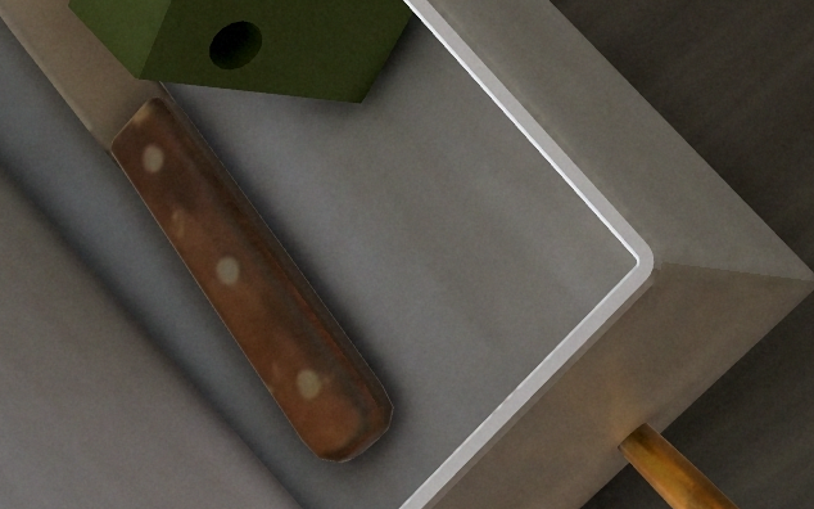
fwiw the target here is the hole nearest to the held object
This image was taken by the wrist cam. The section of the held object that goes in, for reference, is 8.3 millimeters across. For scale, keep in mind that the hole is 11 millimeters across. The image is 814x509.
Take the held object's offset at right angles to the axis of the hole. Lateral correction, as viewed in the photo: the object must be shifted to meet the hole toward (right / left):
Left

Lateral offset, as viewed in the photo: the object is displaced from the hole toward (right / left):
Right

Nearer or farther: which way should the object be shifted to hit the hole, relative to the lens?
Nearer

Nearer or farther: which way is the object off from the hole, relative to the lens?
Farther

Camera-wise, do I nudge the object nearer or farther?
nearer

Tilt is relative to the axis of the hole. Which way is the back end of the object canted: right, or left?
It's canted right.

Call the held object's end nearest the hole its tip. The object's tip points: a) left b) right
a

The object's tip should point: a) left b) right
b
